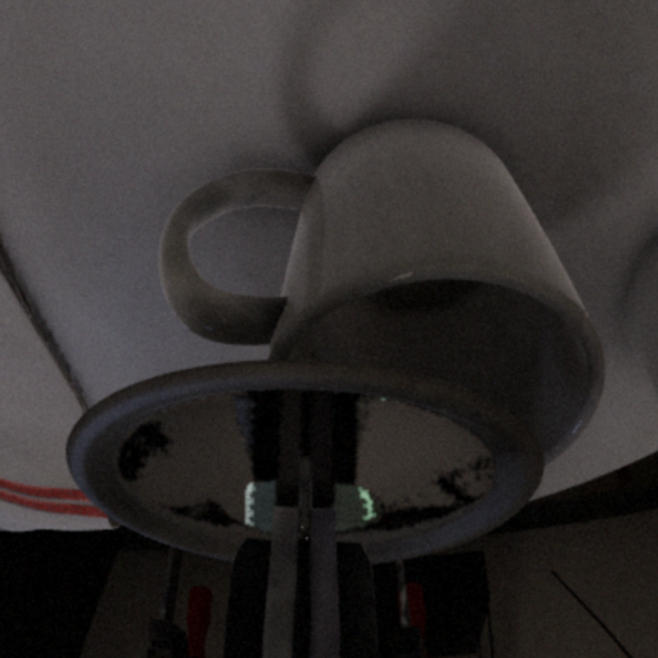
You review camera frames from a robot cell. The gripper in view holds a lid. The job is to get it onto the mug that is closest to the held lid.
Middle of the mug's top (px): (438, 414)
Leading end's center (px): (304, 493)
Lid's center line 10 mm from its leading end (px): (303, 538)
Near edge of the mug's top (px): (456, 262)
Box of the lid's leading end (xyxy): [104, 377, 505, 549]
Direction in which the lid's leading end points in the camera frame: [-0.02, -0.82, 0.57]
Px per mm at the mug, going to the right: 4.2
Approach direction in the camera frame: [0.03, -0.72, 0.69]
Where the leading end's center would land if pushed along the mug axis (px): (311, 420)
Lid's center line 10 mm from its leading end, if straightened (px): (300, 535)
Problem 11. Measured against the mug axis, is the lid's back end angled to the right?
Yes
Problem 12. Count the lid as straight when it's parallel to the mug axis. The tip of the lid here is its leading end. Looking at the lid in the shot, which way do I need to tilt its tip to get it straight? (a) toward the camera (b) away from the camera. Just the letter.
b
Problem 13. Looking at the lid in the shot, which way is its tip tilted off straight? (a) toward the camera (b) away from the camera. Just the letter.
a
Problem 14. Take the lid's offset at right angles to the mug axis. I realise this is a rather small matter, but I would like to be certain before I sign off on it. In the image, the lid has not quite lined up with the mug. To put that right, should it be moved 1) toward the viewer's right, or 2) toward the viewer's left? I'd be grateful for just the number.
1
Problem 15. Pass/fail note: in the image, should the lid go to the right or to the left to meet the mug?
To the right
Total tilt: 9.7 deg
